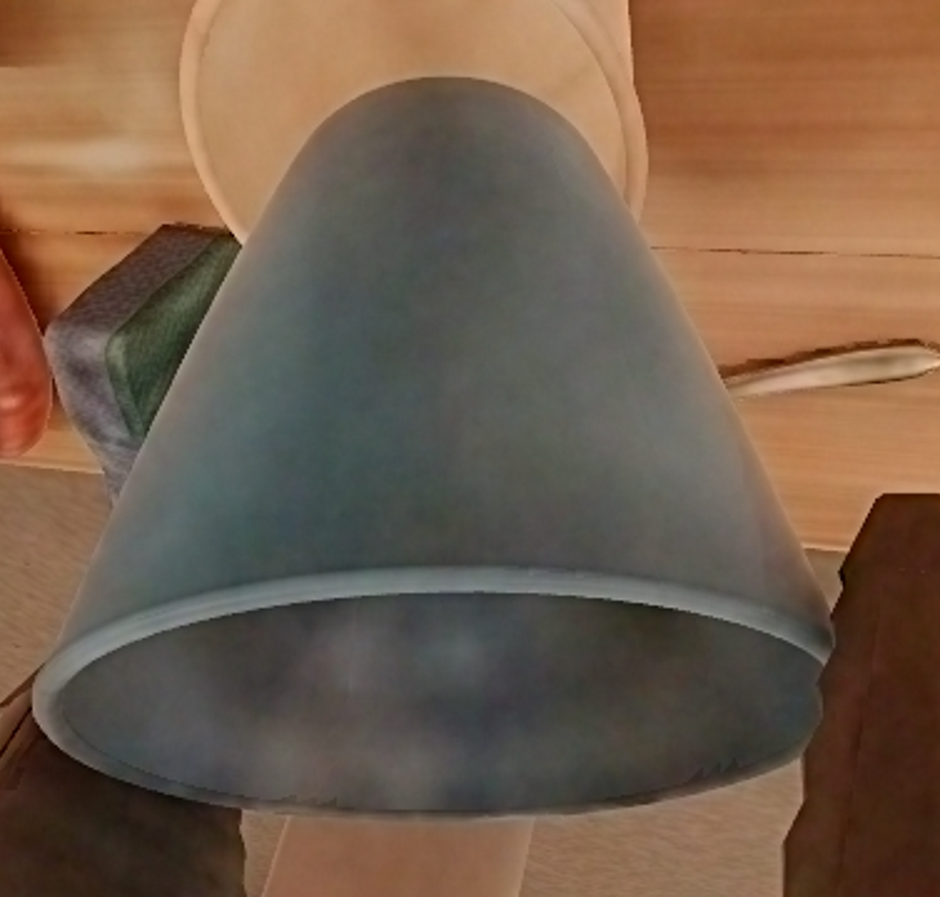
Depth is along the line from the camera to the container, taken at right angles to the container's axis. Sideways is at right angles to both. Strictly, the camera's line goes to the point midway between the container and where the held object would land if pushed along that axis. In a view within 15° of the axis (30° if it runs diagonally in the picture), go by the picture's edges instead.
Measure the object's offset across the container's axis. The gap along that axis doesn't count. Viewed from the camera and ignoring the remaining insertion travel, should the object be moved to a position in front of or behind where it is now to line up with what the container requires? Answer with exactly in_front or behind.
behind
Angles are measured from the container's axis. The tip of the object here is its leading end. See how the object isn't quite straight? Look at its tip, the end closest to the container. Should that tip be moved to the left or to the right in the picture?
Right
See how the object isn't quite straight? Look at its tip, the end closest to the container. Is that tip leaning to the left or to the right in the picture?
Left
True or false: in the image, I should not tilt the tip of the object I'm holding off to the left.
True
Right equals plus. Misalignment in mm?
9.2 mm
